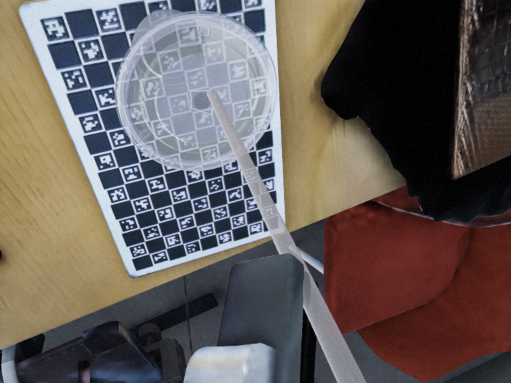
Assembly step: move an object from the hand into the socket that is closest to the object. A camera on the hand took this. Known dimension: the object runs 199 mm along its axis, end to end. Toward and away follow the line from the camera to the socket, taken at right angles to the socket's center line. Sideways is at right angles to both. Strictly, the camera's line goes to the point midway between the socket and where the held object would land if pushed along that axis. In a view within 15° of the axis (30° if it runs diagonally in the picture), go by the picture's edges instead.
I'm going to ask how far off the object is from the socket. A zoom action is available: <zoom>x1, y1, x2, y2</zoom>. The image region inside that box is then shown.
<zoom>160, 40, 260, 140</zoom>
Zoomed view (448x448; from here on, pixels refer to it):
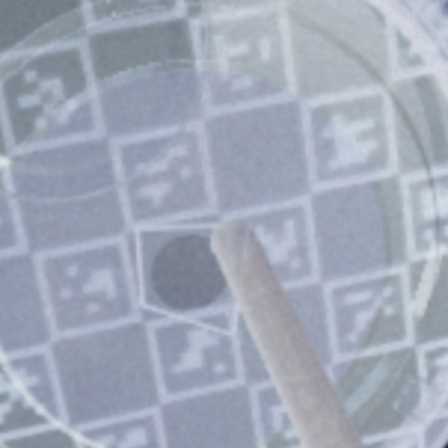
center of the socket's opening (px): (202, 275)
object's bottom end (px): (233, 240)
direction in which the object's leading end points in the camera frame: [-0.26, -0.56, 0.78]
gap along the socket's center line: 15 mm
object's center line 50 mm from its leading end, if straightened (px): (340, 404)
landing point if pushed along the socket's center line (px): (209, 203)
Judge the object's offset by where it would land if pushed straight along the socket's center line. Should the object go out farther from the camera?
Yes
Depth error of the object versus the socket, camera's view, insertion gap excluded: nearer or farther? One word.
nearer
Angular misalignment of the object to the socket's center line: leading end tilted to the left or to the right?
right
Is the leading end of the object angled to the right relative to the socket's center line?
yes
